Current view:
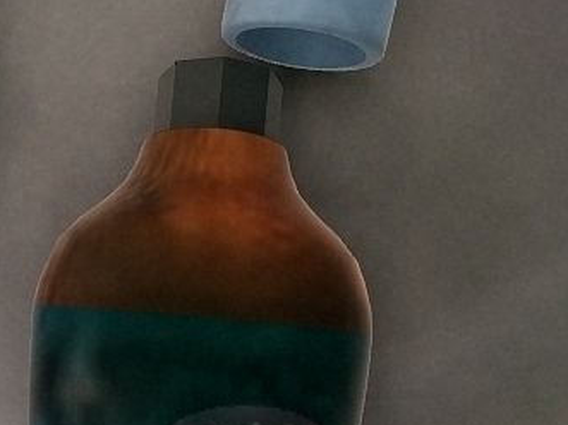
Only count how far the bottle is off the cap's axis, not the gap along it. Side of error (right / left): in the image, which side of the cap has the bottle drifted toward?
Left
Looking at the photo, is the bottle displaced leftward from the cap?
Yes
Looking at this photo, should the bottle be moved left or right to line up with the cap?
It should be moved right.
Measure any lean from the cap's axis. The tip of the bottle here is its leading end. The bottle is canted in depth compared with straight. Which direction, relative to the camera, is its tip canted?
Away from the camera
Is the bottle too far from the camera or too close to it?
Too far from the camera, by 8.3 mm.
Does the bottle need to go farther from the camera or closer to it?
Closer to the camera, by 8.3 mm.
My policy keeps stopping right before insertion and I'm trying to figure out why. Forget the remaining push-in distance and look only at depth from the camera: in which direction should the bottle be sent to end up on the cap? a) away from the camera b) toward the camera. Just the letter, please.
b
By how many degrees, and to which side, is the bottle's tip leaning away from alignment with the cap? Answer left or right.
6 degrees, left
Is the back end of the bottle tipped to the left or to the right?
right
